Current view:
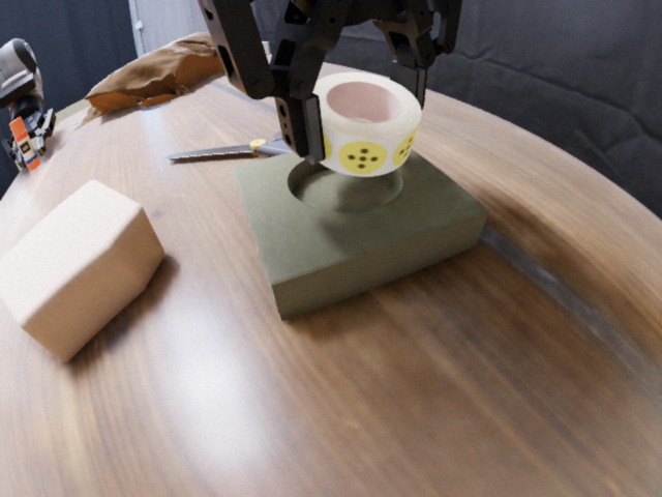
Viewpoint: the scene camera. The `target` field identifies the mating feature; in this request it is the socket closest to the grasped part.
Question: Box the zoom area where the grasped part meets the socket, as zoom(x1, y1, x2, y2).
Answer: zoom(220, 0, 490, 270)
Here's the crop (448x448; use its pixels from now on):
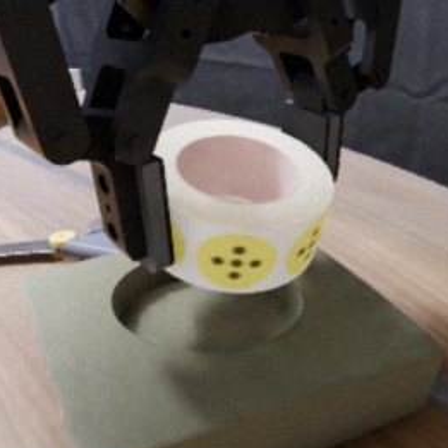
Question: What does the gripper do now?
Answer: Swing the grasped part's back end 5.1° left and 17.6° away from the camera, pivoting on its lower end. Shift the grasped part 7.1 mm left and 16.3 mm towards the camera. Then guide it straight in.
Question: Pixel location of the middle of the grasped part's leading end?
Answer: (228, 228)
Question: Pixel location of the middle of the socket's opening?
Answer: (207, 292)
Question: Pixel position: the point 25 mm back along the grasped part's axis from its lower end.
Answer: (237, 171)
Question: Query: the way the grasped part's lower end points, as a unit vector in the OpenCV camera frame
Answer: [-0.05, 0.45, 0.89]
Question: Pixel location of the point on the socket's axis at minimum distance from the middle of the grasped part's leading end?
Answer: (207, 246)
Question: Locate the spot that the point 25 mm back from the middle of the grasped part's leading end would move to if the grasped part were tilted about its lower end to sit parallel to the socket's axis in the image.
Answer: (229, 162)
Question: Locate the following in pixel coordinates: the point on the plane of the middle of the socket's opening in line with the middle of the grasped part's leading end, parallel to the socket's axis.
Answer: (227, 271)
